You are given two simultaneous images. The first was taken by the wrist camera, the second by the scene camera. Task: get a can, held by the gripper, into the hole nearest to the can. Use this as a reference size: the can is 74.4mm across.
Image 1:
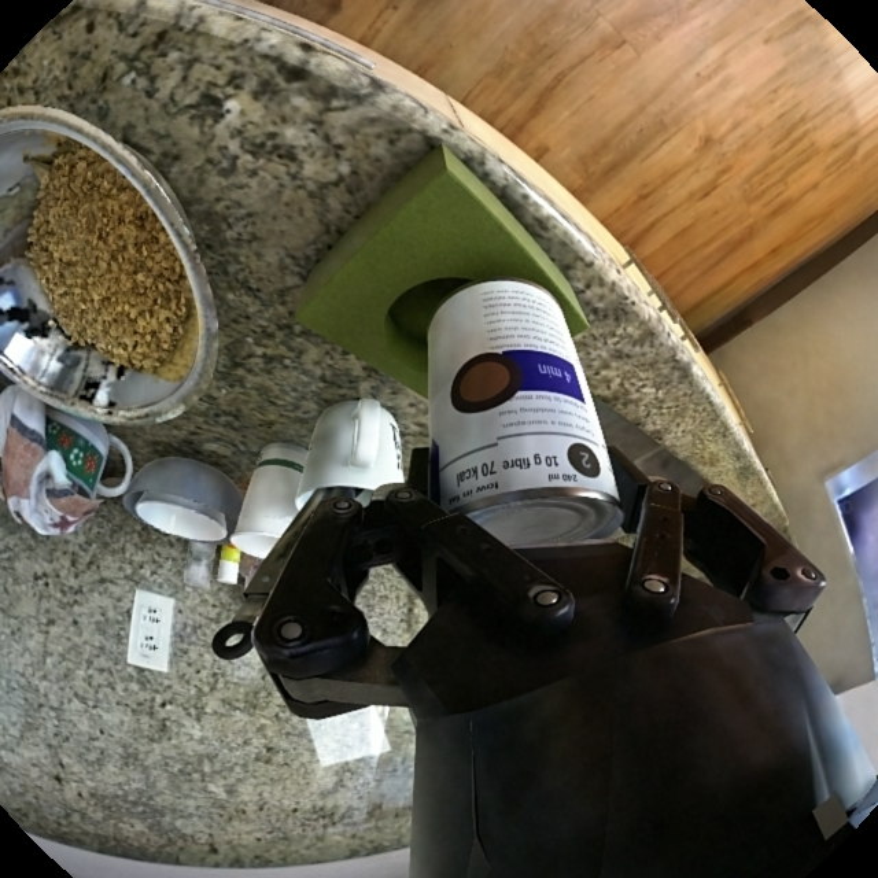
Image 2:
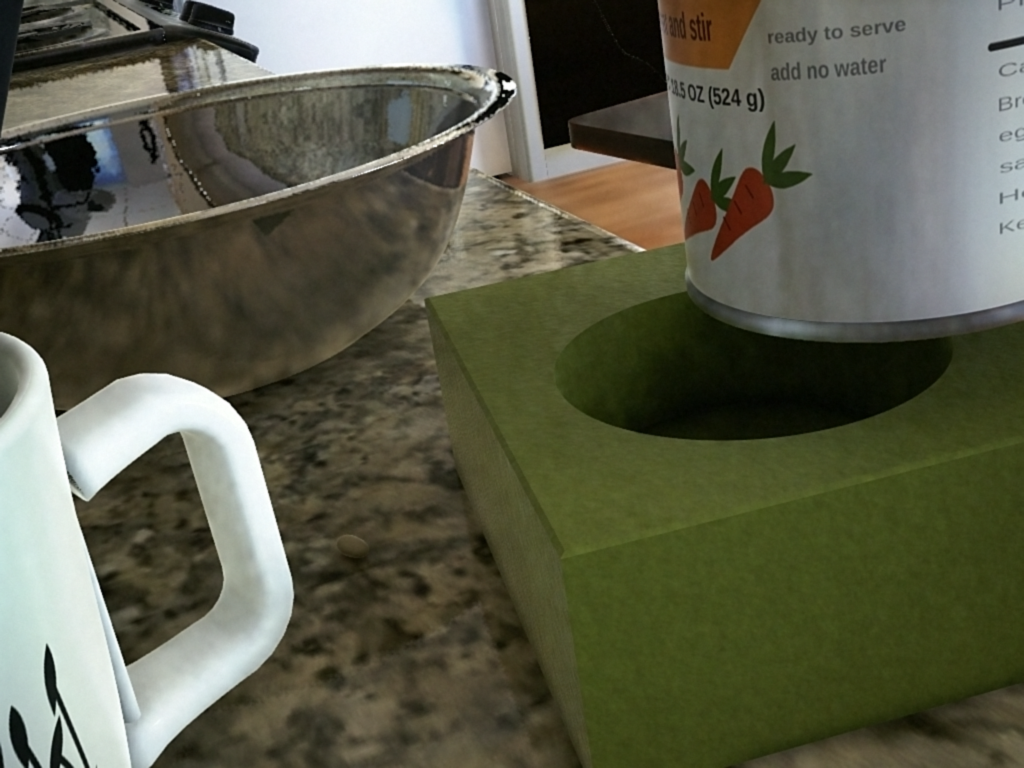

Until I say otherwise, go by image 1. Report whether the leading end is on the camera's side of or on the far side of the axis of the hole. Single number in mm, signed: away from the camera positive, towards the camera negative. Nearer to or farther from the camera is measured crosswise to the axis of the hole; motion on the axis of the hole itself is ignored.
-6.6

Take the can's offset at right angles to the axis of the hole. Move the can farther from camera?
Yes

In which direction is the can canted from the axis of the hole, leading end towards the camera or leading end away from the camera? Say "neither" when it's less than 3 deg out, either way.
neither

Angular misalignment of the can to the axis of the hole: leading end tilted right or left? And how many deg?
right, 1.0 deg
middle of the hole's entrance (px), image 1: x=449, y=332
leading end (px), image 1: x=496, y=333
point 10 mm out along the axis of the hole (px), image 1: x=450, y=343
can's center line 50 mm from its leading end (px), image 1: x=509, y=407
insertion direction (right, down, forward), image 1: [-0.04, -0.84, 0.55]
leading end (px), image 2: x=887, y=265
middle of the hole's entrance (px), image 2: x=746, y=350
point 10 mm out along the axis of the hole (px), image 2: x=743, y=302
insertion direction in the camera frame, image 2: [0.15, 0.91, 0.40]
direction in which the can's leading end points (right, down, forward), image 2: [0.16, 0.91, 0.39]
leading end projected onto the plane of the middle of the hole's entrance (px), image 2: x=889, y=336
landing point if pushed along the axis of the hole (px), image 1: x=493, y=316

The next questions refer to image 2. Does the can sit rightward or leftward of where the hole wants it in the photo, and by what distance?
Rightward, 26.7 mm
